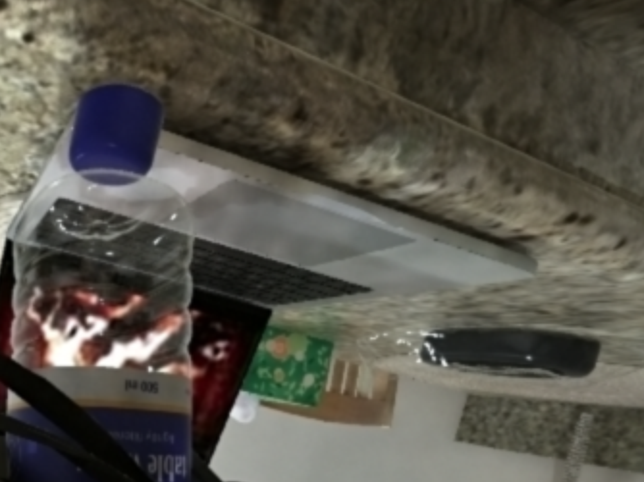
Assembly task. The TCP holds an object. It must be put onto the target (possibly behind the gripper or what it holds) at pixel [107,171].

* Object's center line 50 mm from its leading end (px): (95, 339)
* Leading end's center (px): (99, 210)
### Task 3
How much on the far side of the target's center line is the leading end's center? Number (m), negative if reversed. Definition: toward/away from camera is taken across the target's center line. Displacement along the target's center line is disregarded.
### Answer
0.0054
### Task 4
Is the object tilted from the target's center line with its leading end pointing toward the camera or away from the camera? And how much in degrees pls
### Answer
Away, 9°
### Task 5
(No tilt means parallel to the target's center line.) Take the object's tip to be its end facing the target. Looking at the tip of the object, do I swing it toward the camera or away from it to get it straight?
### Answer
Toward
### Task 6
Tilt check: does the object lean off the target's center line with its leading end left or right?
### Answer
Left
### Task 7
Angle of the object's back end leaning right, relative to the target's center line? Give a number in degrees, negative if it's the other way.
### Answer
10
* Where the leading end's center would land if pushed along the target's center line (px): (106, 178)
